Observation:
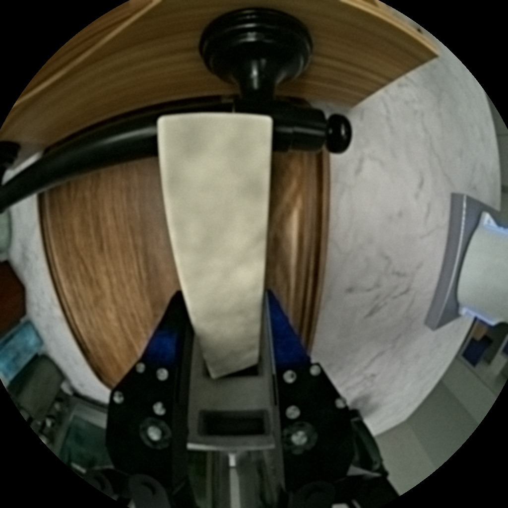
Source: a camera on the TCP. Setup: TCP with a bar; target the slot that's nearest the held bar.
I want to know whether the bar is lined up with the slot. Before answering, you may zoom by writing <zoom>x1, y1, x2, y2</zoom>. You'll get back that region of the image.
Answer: <zoom>130, 200, 340, 410</zoom>
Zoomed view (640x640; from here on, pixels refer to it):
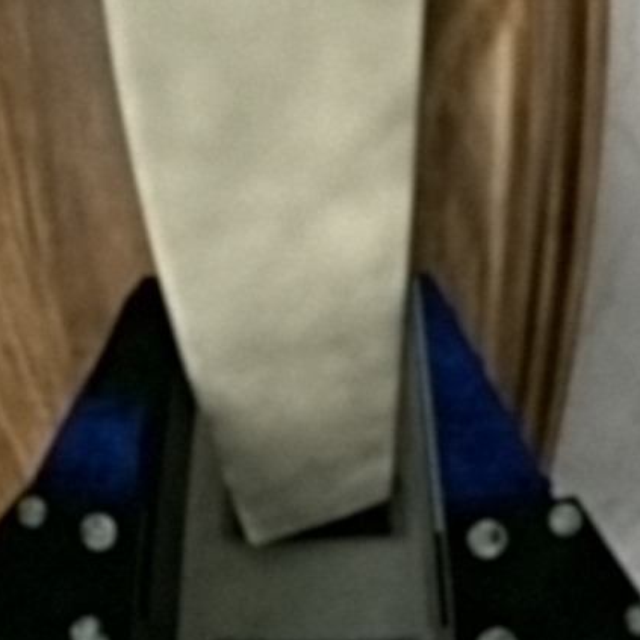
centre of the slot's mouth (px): [313, 509]
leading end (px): [313, 501]
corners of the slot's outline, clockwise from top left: [237, 481], [390, 478], [395, 535], [232, 537]
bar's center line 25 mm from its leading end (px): [304, 440]
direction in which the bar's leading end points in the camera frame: [-0.02, 0.85, 0.52]
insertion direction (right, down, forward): [-0.01, 0.89, 0.46]
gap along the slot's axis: 2.8 mm
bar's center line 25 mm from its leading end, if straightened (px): [303, 431]
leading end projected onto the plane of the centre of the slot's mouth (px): [314, 508]
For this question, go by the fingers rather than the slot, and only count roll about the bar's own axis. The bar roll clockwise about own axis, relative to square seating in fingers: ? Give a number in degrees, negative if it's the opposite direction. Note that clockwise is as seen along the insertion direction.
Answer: -22
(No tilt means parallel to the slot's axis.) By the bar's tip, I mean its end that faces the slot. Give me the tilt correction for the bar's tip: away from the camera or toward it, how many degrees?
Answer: Toward the camera, 4°
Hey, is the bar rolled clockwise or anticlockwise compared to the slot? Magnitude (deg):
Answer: 21 degrees anticlockwise
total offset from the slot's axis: 0.3 mm
